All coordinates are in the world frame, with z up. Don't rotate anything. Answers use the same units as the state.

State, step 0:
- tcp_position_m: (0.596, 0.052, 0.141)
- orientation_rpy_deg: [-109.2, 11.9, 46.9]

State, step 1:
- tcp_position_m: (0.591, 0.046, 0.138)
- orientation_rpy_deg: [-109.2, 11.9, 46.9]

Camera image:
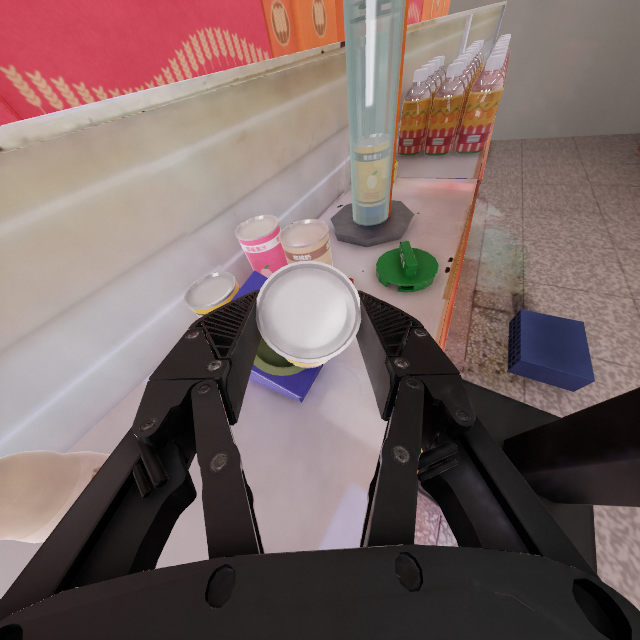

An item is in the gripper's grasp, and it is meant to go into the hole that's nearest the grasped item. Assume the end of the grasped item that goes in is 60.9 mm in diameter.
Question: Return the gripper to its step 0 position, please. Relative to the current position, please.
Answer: (0.005, 0.006, 0.003)
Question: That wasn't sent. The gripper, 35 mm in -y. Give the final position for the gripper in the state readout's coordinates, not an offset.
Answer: (0.591, 0.011, 0.138)
